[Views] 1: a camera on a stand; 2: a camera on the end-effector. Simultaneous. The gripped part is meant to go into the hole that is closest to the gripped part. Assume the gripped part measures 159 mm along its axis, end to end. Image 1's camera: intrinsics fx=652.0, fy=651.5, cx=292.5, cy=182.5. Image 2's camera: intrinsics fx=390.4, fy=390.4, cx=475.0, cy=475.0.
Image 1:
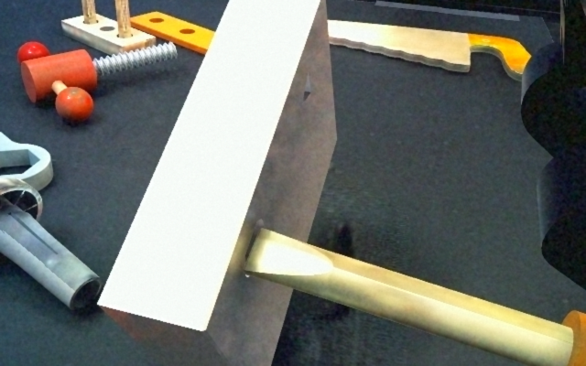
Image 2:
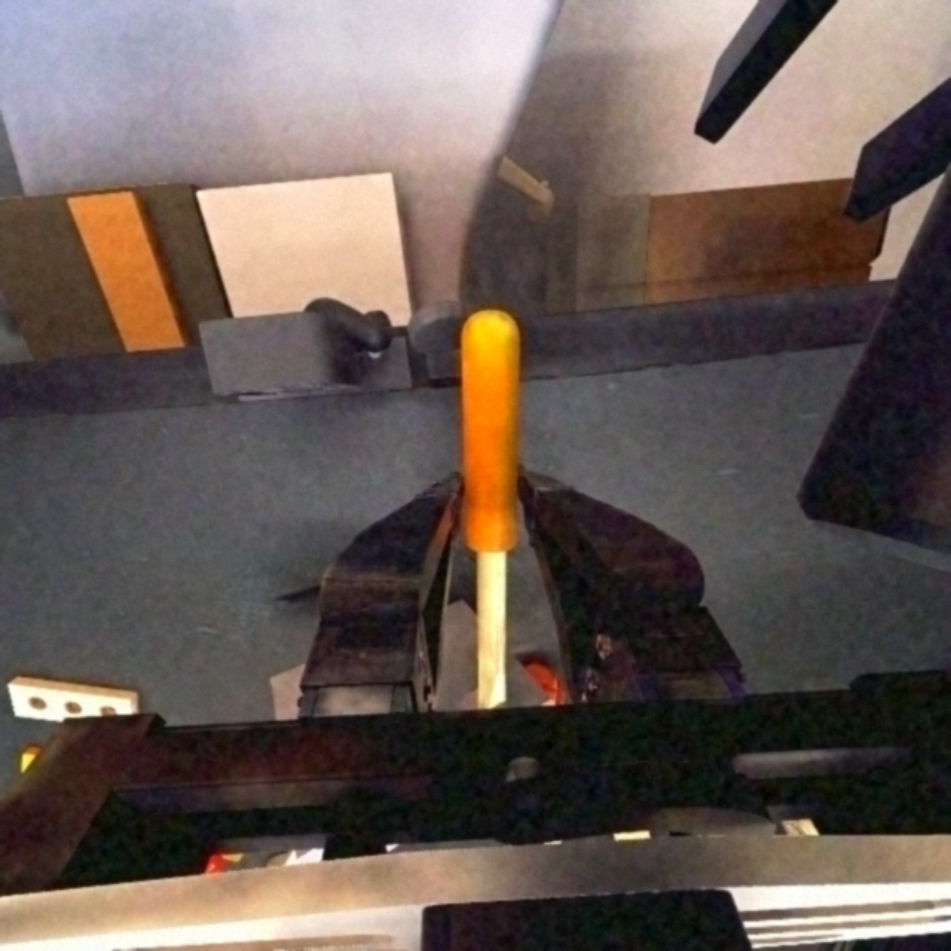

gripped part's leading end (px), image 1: (251, 250)
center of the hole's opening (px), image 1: (254, 248)
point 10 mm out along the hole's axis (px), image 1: (291, 256)
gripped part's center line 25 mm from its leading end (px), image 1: (348, 281)
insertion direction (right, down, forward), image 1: [-0.96, -0.19, 0.22]
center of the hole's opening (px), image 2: (479, 700)
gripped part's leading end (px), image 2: (492, 705)
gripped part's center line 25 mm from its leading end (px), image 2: (491, 655)
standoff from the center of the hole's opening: 1.1 mm
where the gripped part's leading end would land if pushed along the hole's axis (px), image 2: (492, 706)
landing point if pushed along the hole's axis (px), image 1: (247, 249)

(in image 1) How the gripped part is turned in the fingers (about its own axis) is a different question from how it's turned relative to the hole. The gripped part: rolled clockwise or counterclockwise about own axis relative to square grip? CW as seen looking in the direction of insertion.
counterclockwise

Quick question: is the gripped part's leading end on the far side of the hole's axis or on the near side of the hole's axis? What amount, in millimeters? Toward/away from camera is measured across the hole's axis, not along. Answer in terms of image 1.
6.1 mm to the near side

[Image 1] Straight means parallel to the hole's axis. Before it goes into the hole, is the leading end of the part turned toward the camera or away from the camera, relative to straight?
toward

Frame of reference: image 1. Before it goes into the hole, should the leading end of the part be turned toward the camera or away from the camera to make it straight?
away

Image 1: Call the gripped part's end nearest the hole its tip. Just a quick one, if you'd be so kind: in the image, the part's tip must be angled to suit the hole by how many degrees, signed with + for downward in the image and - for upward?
+5°

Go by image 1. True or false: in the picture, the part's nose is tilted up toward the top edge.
True

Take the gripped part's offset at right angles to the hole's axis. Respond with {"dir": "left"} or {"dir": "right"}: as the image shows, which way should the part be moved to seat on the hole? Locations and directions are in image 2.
{"dir": "left"}

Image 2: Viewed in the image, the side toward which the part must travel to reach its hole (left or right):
Left
